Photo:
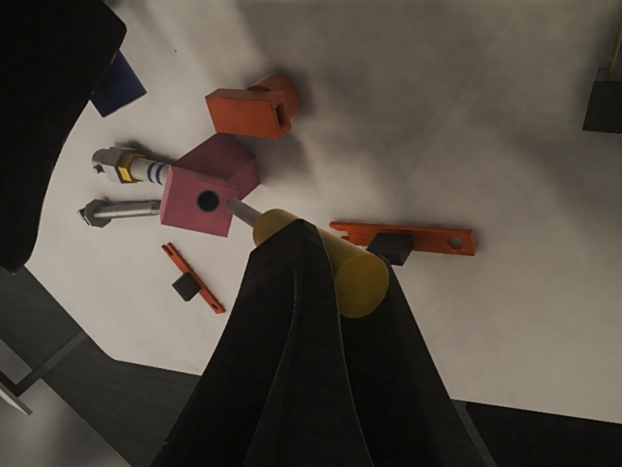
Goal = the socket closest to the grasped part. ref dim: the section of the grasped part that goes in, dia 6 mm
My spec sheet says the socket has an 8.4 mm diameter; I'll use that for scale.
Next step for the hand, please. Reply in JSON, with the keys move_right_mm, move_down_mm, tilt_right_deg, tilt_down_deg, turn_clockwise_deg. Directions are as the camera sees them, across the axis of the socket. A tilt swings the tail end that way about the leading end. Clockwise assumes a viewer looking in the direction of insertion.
{"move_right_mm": -7.5, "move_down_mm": 0.6, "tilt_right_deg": -7, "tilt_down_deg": 0, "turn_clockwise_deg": 0}
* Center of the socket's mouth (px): (208, 201)
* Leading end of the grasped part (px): (229, 202)
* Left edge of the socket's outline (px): (198, 201)
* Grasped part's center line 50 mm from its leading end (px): (273, 231)
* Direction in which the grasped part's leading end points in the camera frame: [-0.44, -0.24, 0.86]

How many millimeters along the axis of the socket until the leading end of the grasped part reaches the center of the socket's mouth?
Hard to tell when looking along the axis: probably 6 to 27 mm. A side view would settle it.
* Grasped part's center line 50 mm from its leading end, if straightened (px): (255, 232)
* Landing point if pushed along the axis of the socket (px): (225, 198)
